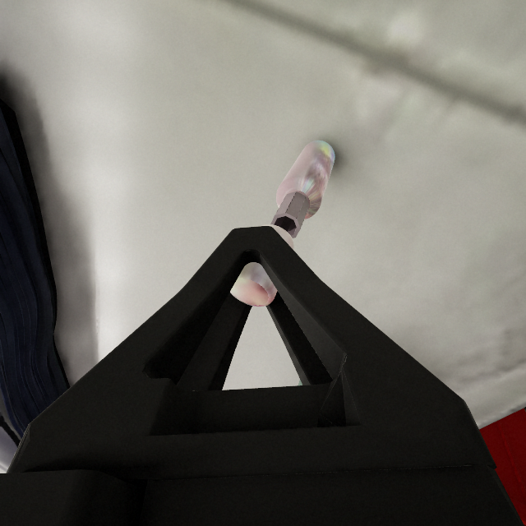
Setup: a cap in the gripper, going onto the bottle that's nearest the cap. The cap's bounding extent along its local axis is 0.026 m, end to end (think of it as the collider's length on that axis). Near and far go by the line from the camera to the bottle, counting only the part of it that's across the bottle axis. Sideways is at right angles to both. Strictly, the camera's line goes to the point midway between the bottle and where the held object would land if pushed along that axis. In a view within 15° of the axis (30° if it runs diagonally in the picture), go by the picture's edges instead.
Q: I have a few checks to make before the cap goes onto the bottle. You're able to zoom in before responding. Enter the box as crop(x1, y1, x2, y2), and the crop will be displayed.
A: crop(210, 200, 330, 320)
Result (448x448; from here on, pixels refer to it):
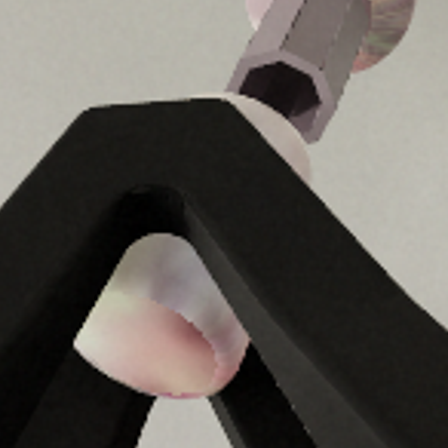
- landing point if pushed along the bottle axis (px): (264, 95)
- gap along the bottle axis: 13 mm
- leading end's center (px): (236, 152)
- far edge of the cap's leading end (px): (212, 202)
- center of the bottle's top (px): (279, 101)
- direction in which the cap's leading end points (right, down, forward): [0.33, -0.69, 0.64]

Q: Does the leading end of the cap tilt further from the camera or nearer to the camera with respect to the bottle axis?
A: nearer

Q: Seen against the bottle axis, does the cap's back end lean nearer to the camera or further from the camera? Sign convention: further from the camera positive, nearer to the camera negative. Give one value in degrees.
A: 11.6
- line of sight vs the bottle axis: 30.8°
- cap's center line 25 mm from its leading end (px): (147, 337)
